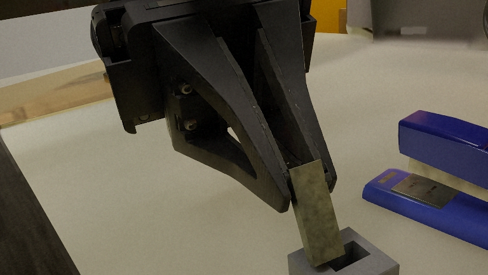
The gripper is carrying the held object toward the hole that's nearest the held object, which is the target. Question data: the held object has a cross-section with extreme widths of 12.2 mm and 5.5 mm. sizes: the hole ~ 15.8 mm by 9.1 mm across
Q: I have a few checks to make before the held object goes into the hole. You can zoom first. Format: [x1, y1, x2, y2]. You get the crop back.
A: [220, 105, 390, 275]
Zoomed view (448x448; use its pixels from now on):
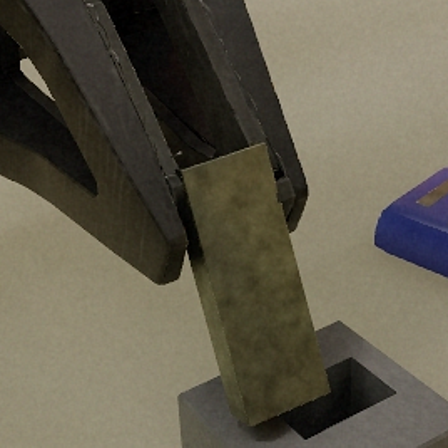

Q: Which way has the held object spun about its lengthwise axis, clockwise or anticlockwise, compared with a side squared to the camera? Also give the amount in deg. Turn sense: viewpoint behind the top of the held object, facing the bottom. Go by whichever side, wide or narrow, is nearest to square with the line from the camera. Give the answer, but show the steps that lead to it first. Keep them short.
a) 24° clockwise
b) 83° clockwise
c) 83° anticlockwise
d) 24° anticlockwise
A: Across its bottom, its midline runs from (240, 420) to (320, 386)
Square to the camera, that would run from (235, 413) to (327, 393)
So it's rolled about 24° anticlockwise
Final answer: d

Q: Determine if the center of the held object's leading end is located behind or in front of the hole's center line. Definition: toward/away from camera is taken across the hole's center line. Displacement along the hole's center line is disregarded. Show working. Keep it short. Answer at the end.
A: Bottom at (280, 403), hole at (329, 396)
Gap along the axis ≈ 3.2 mm
Pushed straight in, it lands at (281, 422)
Its miss has a component of 28.5 px toward the viewer
Scale that way ≈ 5.23 px/mm
Offset = 28.5 / 5.23 = 5.4 mm
Final answer: In front

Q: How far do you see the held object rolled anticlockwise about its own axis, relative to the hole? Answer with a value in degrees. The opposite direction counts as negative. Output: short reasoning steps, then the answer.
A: Across its bottom, its midline runs from (240, 420) to (320, 386)
Matched to the hole, that would run from (242, 422) to (317, 385)
So it's rolled about 6° clockwise
Final answer: -6

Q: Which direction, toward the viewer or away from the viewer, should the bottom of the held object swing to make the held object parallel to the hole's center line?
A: Away

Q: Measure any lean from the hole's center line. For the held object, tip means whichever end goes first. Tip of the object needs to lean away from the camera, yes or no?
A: Yes

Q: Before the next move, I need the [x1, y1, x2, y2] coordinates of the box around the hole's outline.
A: [261, 356, 398, 440]

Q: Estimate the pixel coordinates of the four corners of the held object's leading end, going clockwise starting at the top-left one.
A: (231, 414), (309, 380), (331, 392), (250, 427)

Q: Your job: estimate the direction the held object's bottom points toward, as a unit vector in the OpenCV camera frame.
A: [0.27, 0.96, 0.07]

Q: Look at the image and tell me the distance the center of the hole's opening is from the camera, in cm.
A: 14.5 cm

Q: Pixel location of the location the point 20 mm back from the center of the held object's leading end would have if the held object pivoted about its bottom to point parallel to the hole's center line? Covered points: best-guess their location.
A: (276, 275)

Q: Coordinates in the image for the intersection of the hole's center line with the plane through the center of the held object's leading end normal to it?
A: (329, 377)

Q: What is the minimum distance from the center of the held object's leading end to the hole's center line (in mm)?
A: 8.3 mm
